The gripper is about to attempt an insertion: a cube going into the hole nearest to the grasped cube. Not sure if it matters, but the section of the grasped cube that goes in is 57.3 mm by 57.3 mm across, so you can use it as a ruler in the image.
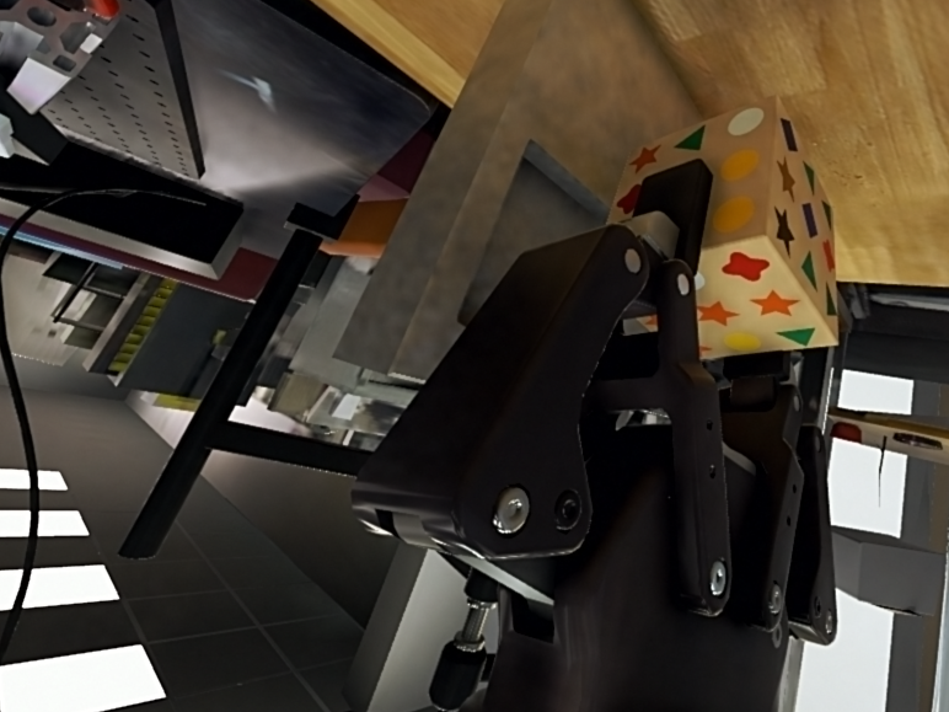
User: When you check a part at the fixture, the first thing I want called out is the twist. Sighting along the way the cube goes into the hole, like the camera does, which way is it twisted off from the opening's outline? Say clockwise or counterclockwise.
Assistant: clockwise

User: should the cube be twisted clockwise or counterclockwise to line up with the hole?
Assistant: counterclockwise

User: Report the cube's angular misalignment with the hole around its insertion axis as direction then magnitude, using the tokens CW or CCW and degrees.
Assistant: CW 12.2

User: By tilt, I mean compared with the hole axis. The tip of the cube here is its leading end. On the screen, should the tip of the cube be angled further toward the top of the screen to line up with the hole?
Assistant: Yes

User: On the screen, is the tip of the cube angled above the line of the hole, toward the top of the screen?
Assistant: No

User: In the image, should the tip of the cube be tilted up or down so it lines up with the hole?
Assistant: up

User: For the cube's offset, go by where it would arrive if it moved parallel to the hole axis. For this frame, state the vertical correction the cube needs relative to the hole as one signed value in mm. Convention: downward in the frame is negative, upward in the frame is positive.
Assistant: -5.1 mm

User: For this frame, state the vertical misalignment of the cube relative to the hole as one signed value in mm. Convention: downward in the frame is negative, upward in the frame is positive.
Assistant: +5.1 mm

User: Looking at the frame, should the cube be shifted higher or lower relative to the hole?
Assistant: Lower

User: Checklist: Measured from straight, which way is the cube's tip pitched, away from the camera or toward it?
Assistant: The tip is pitched 1.6° away from the camera.

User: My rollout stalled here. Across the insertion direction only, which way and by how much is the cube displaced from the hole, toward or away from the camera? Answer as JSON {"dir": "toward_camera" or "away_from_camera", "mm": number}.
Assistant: {"dir": "away_from_camera", "mm": 25.7}

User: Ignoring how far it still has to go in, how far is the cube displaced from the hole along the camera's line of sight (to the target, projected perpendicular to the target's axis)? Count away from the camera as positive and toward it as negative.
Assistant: +25.7 mm
